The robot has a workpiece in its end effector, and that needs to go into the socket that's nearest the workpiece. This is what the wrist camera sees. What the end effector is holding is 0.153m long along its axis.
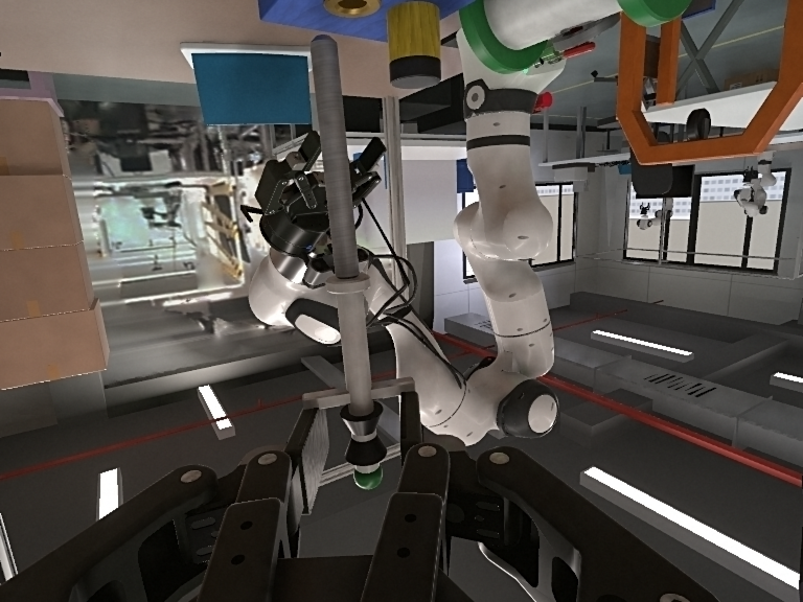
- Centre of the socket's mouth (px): (352, 6)
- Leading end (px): (322, 37)
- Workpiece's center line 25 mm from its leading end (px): (332, 127)
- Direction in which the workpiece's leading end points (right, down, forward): [-0.07, -0.97, -0.25]
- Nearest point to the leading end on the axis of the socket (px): (354, 39)
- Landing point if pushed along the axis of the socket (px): (320, 3)

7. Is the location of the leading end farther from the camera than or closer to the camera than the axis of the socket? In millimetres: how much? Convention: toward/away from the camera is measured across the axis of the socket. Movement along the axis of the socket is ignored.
2 mm closer

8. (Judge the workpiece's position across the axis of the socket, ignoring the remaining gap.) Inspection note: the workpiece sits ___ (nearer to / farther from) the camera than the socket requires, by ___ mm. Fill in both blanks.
Nearer to, 2 mm

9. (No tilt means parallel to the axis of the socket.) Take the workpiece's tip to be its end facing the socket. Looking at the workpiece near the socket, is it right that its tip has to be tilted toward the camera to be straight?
No

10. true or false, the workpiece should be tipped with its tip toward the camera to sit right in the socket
false

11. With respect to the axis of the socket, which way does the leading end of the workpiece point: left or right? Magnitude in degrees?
1 degree left
